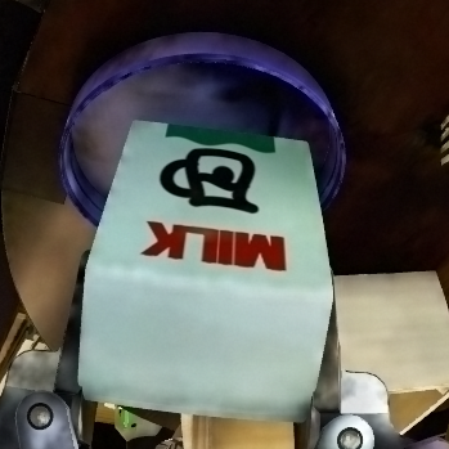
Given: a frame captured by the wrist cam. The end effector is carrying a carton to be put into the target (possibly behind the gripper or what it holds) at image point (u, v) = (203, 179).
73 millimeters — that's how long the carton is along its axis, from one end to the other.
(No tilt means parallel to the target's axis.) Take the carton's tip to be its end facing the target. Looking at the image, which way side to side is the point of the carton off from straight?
Right

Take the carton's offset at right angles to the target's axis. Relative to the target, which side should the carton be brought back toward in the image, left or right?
Left

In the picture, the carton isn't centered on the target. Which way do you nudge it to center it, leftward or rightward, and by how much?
Leftward, 3.0 mm

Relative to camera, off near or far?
Near

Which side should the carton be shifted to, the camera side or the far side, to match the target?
The far side, 2.2 mm.

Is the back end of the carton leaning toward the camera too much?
Yes

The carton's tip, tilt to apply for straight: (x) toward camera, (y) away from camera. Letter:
x

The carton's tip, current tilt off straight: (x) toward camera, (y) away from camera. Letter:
y
